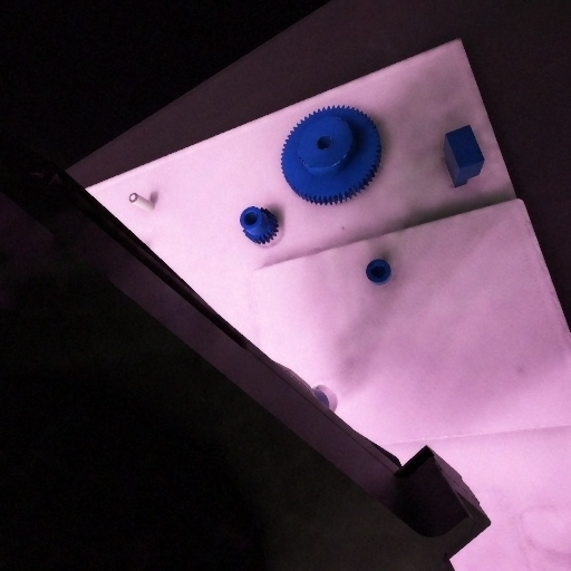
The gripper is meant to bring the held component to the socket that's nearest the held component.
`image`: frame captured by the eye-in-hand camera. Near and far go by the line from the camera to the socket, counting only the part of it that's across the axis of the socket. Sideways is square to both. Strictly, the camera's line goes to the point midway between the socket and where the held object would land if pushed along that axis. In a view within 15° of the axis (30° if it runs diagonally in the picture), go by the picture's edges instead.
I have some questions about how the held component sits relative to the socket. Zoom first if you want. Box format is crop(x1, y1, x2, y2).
crop(260, 340, 380, 460)
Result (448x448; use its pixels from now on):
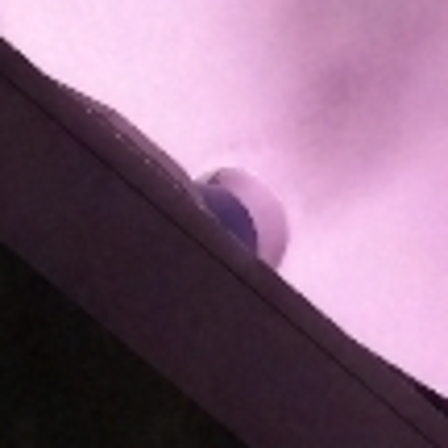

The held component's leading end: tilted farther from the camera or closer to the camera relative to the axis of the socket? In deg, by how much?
Can't tell exactly from this view: probably between 15° closer and 19° farther. A closer look or another angle would help.

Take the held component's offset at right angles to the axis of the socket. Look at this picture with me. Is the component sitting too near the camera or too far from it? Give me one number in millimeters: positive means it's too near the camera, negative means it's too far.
+3 mm

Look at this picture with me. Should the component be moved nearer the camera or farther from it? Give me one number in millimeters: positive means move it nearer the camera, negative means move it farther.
-3 mm

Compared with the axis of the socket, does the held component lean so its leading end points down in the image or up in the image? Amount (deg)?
Can't tell exactly from this view: somewhere between 1° down and 34° down. A closer look or another angle would help.

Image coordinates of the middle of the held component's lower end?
(202, 248)

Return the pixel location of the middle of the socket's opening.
(230, 228)

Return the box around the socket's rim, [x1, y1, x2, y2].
[174, 167, 287, 290]

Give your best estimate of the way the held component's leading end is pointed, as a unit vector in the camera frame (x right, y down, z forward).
[0.47, 0.29, 0.83]

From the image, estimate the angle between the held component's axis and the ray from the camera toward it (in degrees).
24°

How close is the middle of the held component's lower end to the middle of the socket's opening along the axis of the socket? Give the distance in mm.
27 mm

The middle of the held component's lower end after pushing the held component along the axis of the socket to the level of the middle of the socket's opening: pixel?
(250, 220)

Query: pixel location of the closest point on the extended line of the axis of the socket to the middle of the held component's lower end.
(178, 257)
